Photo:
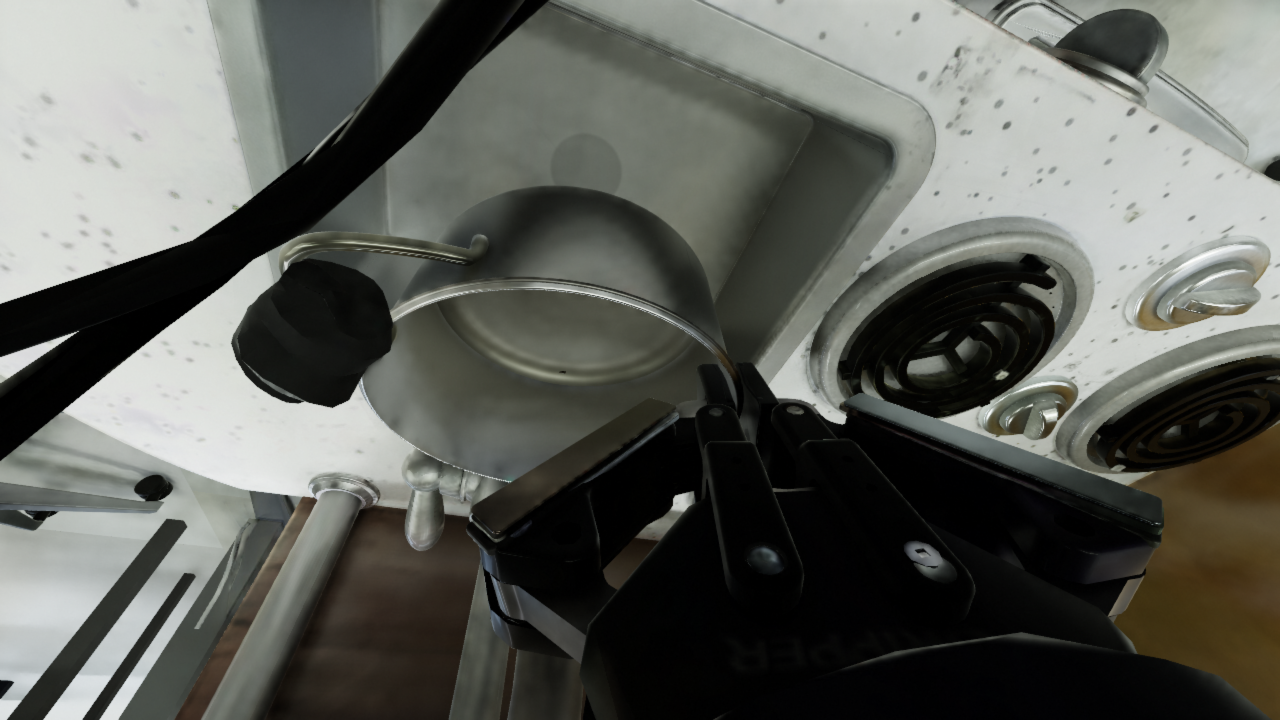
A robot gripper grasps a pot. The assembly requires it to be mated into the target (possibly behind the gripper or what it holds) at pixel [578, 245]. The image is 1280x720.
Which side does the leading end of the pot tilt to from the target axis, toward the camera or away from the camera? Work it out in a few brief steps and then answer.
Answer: If it were straight, the pot would be seen about 35° from end-on
It's seen about 45° from end-on
Its back end leans 45 - 35 = 10° away from the camera, so its leading end points toward the camera
Final answer: toward
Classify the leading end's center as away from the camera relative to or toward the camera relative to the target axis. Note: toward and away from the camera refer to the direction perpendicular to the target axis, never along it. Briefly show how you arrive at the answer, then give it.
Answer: Leading end at (574, 298), target at (578, 245)
Gap along the axis ≈ 14.5 mm
Pushed straight in, it lands at (577, 280)
Its miss has a component of 34.2 px away from the camera
Scale that way ≈ 1.93 px/mm
Offset = 34.2 / 1.93 = 17.7 mm
Final answer: away
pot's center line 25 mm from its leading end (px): (569, 341)
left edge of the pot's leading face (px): (452, 279)
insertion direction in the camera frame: [-0.04, -0.68, 0.73]
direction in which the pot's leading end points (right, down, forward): [0.00, -0.79, 0.62]
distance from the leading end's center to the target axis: 17.8 mm
